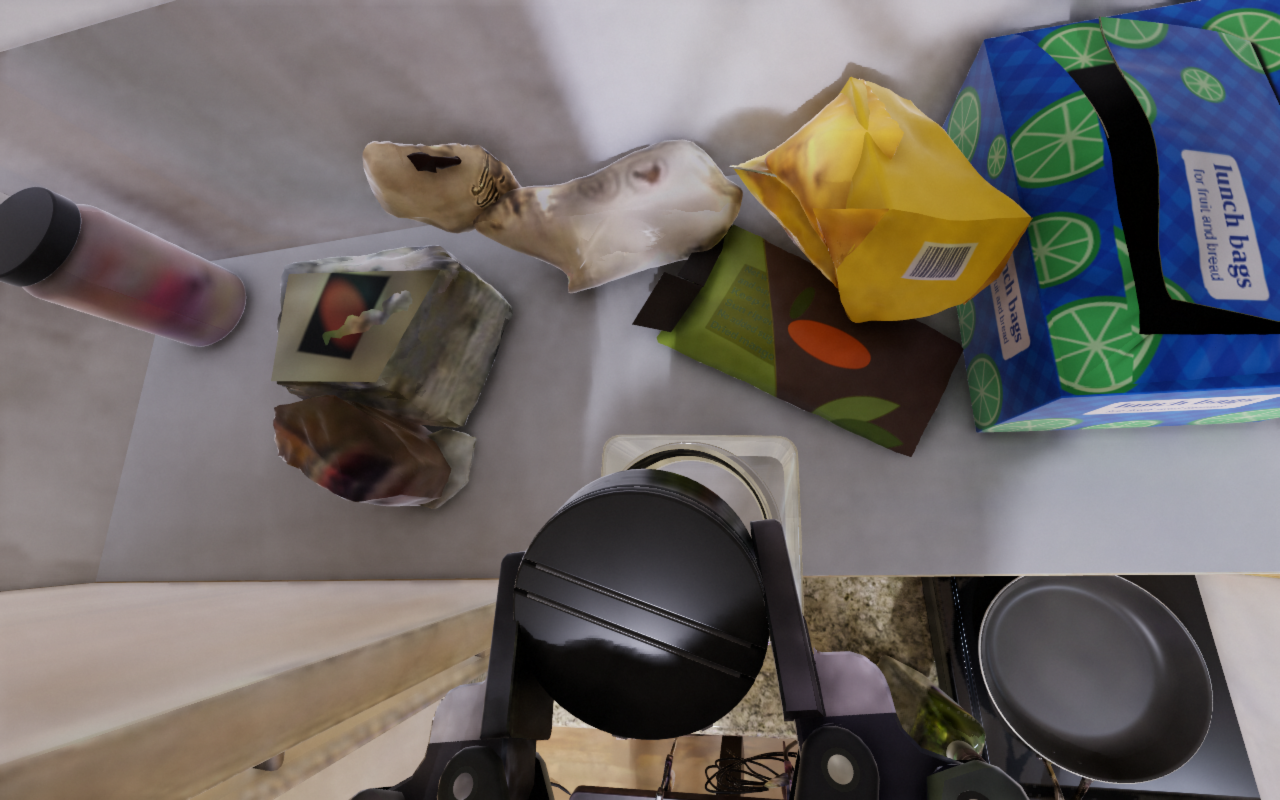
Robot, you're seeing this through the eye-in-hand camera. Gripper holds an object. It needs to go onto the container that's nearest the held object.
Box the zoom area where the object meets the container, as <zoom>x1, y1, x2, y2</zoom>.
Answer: <zoom>480, 310, 950, 780</zoom>
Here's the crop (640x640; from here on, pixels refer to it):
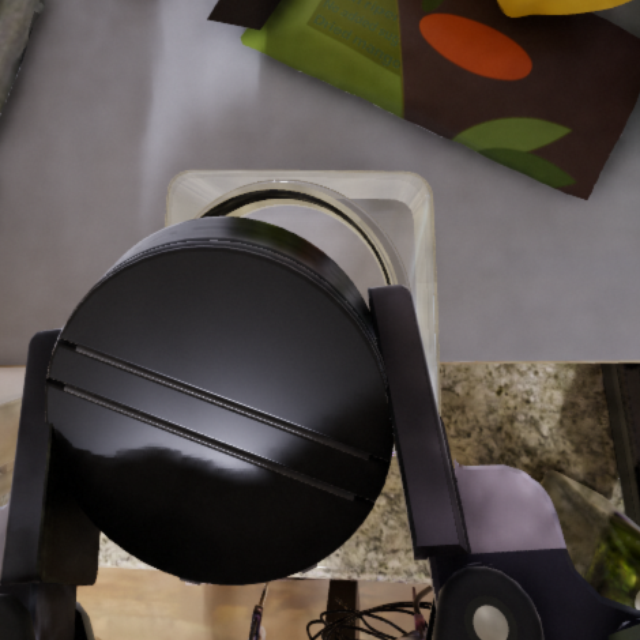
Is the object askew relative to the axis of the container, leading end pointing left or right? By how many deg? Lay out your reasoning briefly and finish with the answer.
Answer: Leading end at (228, 363)
20 mm back along its center line: (212, 421)
If it were straight, that would be at (204, 377)
The difference has a component of 6.5 px right
At about 6.27 px/mm, that's 6.5 / 6.27 = 1.0 mm
Its rear end leans asin(1.0 / 20) = 3° that way, so its leading end points left
So: 3° left
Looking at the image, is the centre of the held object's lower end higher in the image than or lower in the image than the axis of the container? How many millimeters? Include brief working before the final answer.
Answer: Leading end at (228, 363), container at (272, 306)
Gap along the axis ≈ 12.4 mm
Pushed straight on, it lands at (239, 356)
Its miss has a component of 51.2 px down in the image
Scale that way ≈ 5.13 px/mm
Offset = 51.2 / 5.13 = 10.0 mm
So: 10.0 mm lower
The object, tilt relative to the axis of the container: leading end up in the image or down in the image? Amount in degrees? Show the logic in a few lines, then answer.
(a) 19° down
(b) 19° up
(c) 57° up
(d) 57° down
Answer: Leading end at (228, 363)
20 mm back along its center line: (212, 421)
If it were straight, that would be at (204, 377)
The difference has a component of 45.2 px down in the image
At about 6.89 px/mm, that's 45.2 / 6.89 = 6.6 mm
Its rear end leans asin(6.6 / 20) = 19° that way, so its leading end points up in the image
So: b
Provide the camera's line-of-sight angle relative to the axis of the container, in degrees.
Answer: 7
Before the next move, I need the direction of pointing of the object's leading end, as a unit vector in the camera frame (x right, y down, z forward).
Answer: [0.14, -0.09, 0.99]
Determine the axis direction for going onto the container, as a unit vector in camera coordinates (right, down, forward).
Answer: [0.20, 0.24, 0.95]
